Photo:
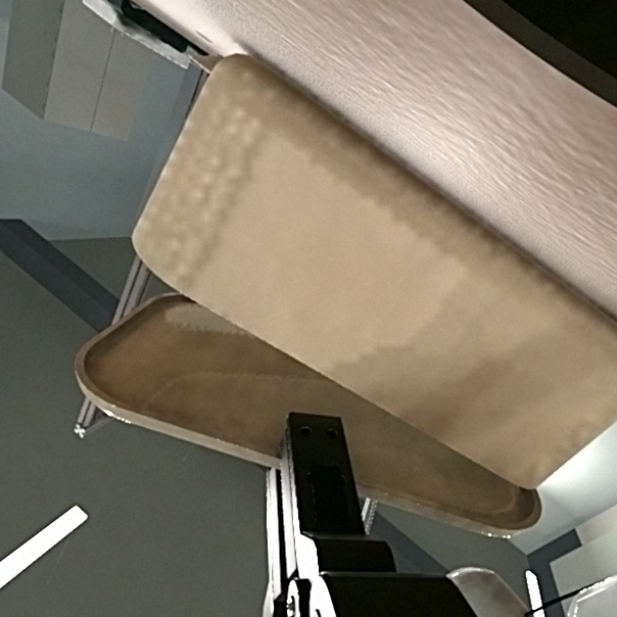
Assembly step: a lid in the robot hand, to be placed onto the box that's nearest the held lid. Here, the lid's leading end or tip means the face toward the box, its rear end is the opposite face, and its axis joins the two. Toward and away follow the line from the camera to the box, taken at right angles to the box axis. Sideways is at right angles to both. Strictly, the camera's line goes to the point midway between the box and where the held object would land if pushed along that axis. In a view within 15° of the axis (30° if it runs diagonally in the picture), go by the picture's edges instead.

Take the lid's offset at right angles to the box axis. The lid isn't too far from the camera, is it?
No, it isn't.
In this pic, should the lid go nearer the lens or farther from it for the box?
Farther
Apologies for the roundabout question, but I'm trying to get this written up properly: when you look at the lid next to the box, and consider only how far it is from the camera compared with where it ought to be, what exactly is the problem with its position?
It's too close to the camera
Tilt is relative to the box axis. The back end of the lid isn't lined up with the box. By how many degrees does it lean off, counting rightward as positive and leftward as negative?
+15°
